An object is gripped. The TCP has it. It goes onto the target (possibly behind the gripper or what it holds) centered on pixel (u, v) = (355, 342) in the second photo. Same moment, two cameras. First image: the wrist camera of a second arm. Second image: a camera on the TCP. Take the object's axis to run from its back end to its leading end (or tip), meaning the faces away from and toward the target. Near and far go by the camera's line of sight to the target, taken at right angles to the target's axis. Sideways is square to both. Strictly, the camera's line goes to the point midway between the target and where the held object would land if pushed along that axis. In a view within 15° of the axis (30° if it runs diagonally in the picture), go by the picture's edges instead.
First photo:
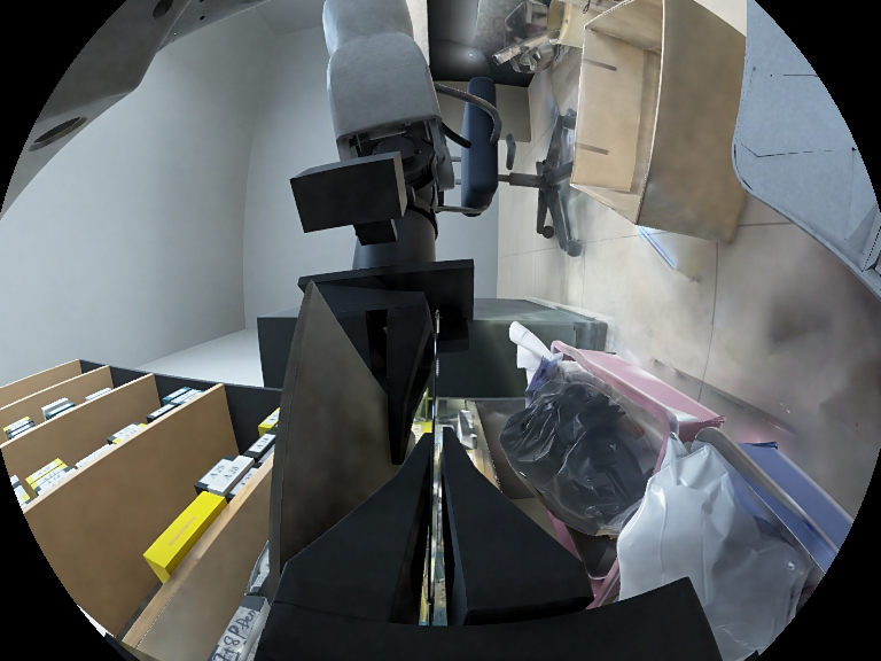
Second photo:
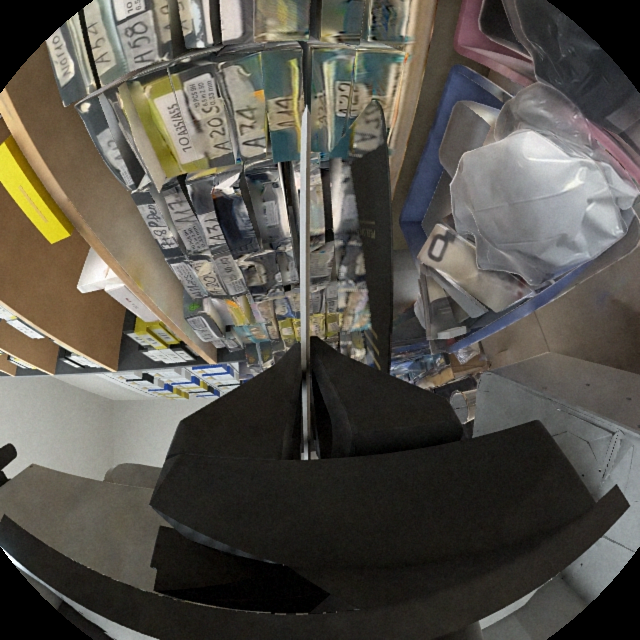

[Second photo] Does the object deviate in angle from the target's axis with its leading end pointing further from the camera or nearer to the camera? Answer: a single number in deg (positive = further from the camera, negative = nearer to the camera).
0

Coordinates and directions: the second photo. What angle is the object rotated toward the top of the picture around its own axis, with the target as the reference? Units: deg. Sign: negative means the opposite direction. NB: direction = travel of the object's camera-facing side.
0

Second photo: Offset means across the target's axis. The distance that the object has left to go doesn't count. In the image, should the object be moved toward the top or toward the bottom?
Top

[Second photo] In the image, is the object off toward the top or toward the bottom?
Bottom

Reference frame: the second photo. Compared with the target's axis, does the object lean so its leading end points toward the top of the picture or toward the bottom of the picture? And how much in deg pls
6° down

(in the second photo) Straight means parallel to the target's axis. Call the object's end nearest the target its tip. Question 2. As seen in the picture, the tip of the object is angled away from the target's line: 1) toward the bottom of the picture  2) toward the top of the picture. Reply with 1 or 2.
1

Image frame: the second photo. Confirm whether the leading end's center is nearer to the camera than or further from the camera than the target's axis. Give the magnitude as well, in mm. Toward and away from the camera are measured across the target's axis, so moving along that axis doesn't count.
7 mm further

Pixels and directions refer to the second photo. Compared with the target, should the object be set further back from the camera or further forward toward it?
Further forward
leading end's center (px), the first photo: [388, 479]
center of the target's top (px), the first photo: [435, 476]
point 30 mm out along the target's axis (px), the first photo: [377, 473]
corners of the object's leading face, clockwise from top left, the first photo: [315, 281], [416, 435], [419, 543], [283, 630]
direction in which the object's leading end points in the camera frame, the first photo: [1.00, -0.08, -0.05]
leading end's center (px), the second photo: [307, 360]
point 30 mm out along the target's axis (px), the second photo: [290, 350]
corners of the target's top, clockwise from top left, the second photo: [376, 88], [372, 520], [343, 422], [326, 154]
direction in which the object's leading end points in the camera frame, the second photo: [1.00, -0.01, 0.07]
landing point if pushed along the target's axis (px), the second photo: [354, 354]
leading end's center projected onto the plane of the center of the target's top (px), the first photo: [434, 481]

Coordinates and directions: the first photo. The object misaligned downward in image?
Yes

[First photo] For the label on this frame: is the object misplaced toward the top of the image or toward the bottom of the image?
Bottom
